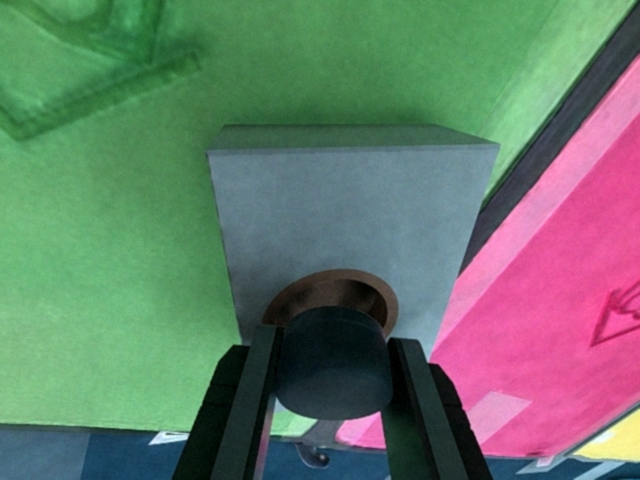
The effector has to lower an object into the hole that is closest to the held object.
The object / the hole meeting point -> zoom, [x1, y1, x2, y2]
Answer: [210, 210, 400, 400]
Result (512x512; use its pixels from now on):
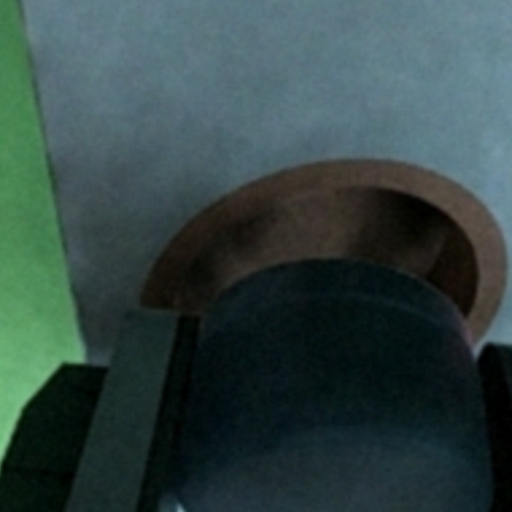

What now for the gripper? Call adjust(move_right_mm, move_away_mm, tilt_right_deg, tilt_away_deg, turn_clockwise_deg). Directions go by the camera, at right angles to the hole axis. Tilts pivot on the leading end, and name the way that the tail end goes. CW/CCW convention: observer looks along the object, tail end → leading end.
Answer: adjust(0.5, -0.3, 12, -6, 0)

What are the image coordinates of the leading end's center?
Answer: (332, 339)

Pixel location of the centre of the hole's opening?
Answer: (329, 309)

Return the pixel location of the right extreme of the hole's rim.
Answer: (478, 268)

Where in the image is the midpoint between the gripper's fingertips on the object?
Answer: (331, 440)

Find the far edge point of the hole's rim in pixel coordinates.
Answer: (353, 403)

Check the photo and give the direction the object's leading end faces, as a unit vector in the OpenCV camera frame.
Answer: [0.02, -0.62, 0.78]

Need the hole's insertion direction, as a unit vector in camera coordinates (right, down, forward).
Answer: [-0.17, -0.50, 0.85]

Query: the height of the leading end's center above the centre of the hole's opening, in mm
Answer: 3.9 mm

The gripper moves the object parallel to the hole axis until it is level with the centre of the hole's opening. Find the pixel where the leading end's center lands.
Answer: (325, 312)
